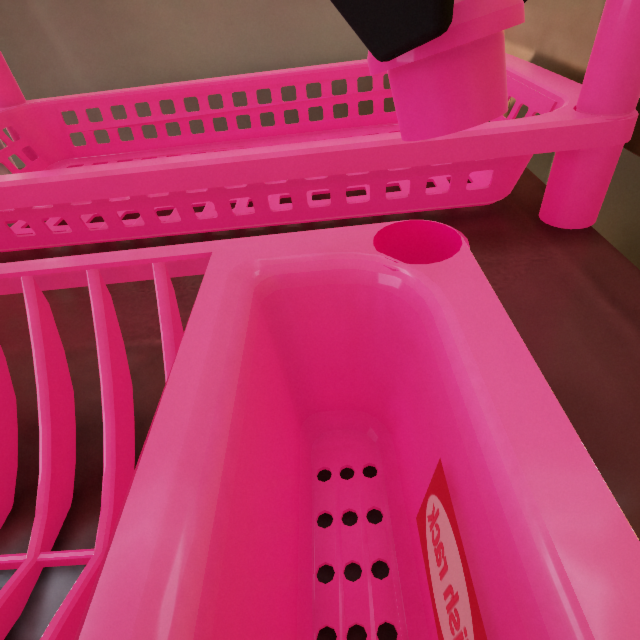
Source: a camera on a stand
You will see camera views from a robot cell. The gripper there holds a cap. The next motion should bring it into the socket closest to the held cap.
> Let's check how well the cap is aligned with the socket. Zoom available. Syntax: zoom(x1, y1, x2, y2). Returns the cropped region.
zoom(250, 0, 640, 390)
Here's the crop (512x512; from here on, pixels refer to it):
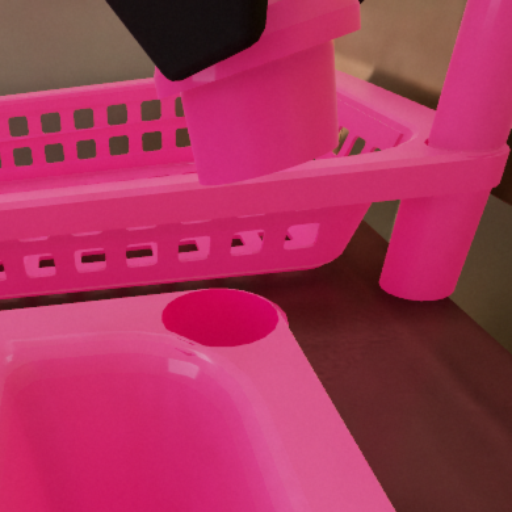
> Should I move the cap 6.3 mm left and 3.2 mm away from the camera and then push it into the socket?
No. Swing the cap's rear end 13.6° right and 7.8° toward the camera, pivoting on its lower end. Then make that move, and guide it straight in.
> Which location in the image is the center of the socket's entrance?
(218, 316)
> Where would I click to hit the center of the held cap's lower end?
(265, 163)
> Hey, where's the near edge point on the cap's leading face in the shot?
(264, 175)
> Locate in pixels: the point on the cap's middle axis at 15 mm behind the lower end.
(251, 58)
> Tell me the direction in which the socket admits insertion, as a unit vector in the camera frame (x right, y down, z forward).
[0.10, 0.76, 0.65]
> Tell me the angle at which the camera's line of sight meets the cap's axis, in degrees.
81.6°
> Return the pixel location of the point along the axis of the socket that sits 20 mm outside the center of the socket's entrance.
(223, 221)
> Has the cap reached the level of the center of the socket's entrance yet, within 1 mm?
no
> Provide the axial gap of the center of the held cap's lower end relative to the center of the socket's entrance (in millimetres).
30.8 mm
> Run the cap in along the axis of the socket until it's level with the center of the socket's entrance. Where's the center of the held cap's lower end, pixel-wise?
(249, 325)
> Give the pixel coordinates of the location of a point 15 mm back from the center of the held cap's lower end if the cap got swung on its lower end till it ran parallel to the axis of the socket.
(276, 54)
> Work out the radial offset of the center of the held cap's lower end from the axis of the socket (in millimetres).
7.1 mm
